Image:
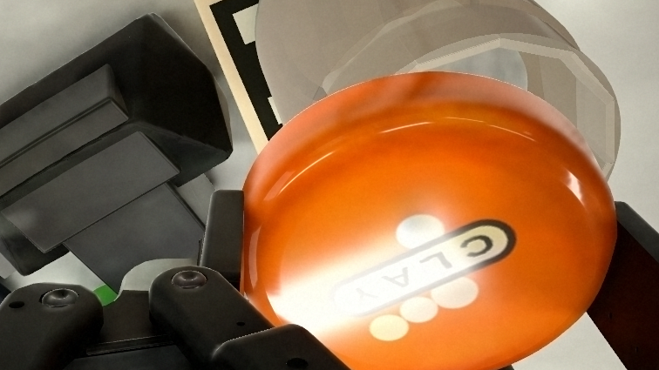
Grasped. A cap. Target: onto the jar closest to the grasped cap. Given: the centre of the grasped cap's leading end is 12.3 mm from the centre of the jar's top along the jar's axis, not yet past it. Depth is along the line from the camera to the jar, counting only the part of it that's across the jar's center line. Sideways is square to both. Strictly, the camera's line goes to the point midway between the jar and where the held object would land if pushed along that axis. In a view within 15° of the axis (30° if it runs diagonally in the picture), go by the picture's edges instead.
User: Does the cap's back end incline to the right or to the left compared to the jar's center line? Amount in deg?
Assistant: 11.8° left
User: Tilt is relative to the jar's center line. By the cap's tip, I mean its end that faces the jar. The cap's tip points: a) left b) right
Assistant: b
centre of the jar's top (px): (474, 176)
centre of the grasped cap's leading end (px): (414, 222)
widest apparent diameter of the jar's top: 305 px
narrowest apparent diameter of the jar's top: 222 px
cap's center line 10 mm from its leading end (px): (420, 256)
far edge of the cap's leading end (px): (481, 327)
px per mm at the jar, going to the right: 4.7
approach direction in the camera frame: [-0.15, -0.55, 0.82]
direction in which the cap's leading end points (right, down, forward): [0.05, -0.61, 0.79]
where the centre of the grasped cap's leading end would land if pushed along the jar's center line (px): (396, 188)
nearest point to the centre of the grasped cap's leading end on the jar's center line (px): (497, 209)
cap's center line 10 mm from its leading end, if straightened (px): (431, 253)
